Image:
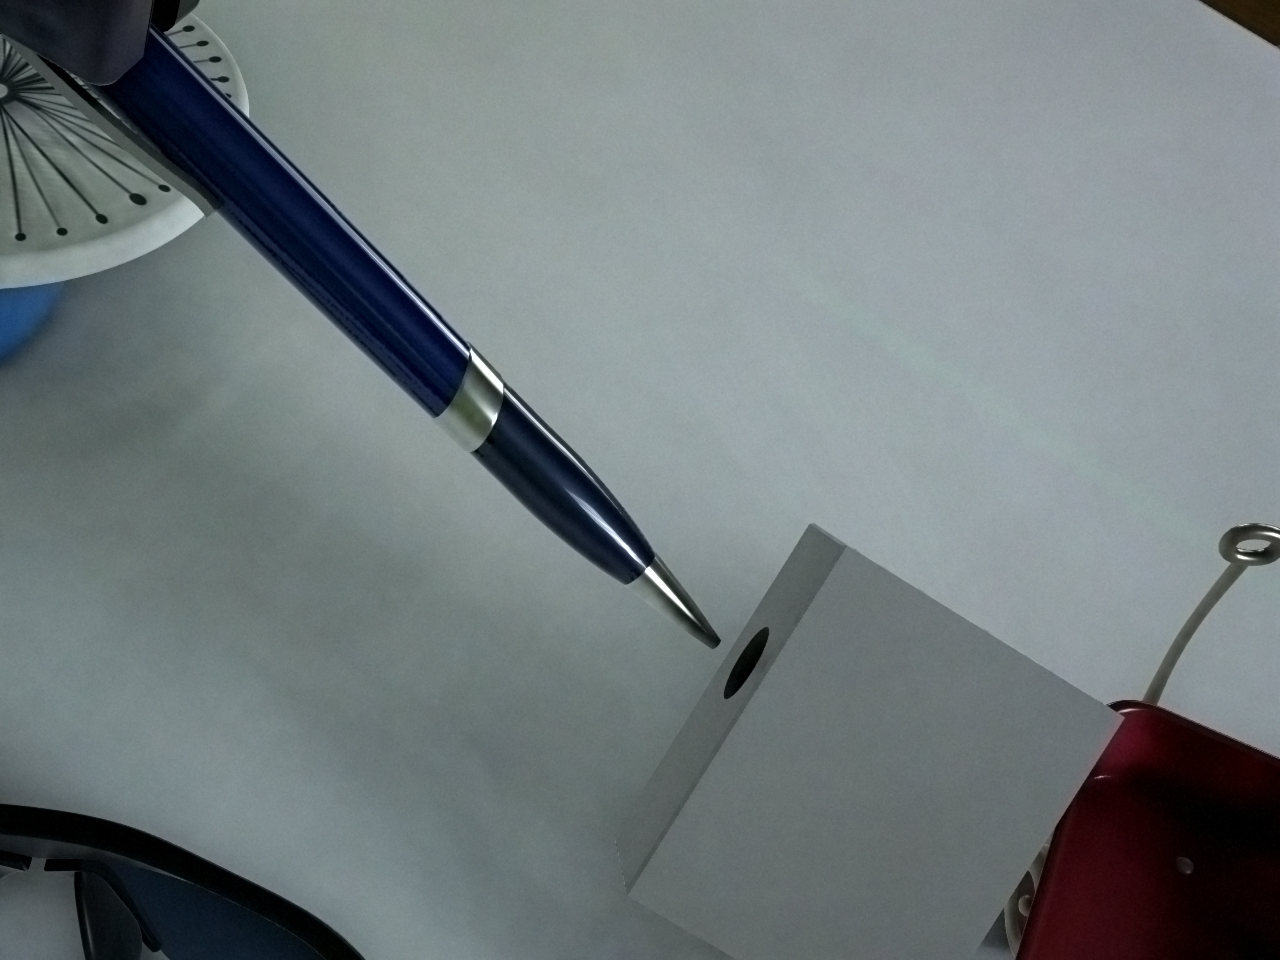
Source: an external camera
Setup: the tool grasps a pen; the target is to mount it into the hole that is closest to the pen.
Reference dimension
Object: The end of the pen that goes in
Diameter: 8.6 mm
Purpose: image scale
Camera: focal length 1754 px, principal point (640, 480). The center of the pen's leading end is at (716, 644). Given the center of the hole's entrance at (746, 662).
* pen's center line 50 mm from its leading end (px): (463, 394)
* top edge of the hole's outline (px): (767, 627)
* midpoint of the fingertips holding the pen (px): (77, 6)
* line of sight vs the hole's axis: 77°
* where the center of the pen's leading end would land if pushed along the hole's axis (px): (737, 657)
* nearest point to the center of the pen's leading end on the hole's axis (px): (723, 649)
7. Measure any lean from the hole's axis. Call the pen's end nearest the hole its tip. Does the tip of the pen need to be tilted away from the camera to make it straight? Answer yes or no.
no
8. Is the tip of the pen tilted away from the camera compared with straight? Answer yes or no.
yes
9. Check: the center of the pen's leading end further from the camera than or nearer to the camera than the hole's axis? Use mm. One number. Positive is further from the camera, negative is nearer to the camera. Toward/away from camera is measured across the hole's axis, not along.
6.2
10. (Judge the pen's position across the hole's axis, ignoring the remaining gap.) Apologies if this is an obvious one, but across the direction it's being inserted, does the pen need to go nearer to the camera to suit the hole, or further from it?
nearer
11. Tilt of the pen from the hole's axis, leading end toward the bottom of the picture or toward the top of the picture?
down
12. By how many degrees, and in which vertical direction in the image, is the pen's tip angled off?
12° down
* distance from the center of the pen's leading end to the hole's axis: 6.2 mm
